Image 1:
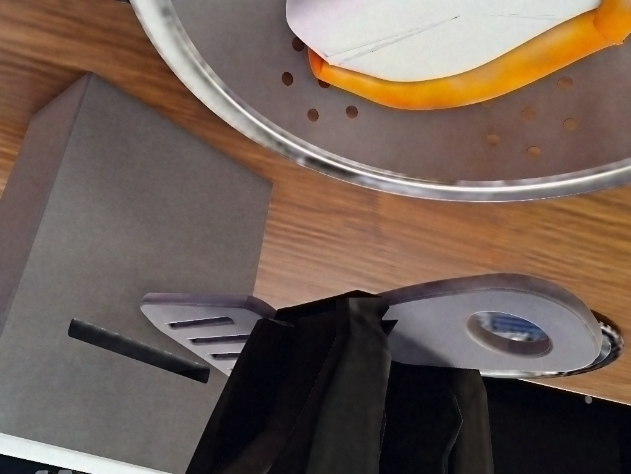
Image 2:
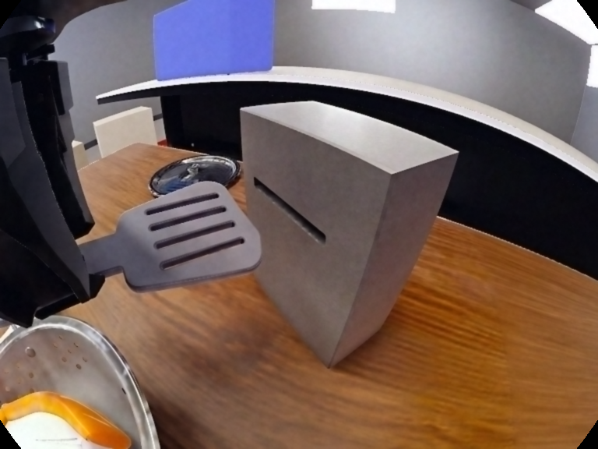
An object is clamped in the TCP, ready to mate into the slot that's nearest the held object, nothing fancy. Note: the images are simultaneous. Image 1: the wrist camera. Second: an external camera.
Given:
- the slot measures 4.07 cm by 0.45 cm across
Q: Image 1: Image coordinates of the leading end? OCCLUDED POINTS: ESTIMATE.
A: (189, 345)

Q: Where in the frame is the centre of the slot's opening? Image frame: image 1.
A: (144, 352)

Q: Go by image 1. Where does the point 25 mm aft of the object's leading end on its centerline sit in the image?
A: (254, 341)

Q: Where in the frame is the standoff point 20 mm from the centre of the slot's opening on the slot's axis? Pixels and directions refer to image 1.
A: (192, 342)

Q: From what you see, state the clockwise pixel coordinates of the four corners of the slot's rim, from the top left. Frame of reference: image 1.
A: (72, 316), (210, 367), (207, 384), (66, 335)

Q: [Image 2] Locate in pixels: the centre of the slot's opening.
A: (283, 206)

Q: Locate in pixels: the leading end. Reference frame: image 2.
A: (245, 214)

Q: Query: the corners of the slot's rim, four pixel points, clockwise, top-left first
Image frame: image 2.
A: (253, 175), (326, 235), (324, 248), (254, 186)

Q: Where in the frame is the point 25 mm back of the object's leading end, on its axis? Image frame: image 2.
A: (169, 236)

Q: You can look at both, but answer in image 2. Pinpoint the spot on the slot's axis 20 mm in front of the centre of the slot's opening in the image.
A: (224, 227)

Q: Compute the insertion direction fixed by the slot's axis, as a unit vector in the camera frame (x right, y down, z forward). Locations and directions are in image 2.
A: [0.81, -0.33, 0.49]

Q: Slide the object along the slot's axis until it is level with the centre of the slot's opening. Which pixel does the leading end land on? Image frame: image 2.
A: (274, 204)

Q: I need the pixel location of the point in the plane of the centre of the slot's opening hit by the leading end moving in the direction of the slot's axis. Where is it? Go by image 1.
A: (165, 350)

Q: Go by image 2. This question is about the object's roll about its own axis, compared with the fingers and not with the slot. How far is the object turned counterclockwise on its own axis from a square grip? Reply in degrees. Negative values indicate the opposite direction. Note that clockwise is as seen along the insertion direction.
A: -9

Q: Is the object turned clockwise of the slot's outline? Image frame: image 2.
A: Yes.

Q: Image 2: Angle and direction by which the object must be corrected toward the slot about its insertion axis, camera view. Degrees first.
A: 13° counterclockwise

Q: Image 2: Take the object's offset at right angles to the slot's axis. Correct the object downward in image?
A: Yes

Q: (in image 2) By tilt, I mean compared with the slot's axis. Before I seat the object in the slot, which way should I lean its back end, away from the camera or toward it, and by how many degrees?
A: Away from the camera, by 4 degrees.

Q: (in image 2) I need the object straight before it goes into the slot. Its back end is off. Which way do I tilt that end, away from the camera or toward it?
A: Away from the camera.

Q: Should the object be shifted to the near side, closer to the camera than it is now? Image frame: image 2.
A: Yes

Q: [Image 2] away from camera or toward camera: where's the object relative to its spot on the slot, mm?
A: away from camera, 6 mm

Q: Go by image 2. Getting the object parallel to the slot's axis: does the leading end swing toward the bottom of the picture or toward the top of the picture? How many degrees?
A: 4° up

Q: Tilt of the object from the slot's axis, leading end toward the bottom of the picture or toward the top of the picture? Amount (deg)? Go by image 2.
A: 4° down

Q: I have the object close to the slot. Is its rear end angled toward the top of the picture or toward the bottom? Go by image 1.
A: Bottom

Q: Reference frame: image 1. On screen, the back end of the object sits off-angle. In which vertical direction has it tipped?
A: Down
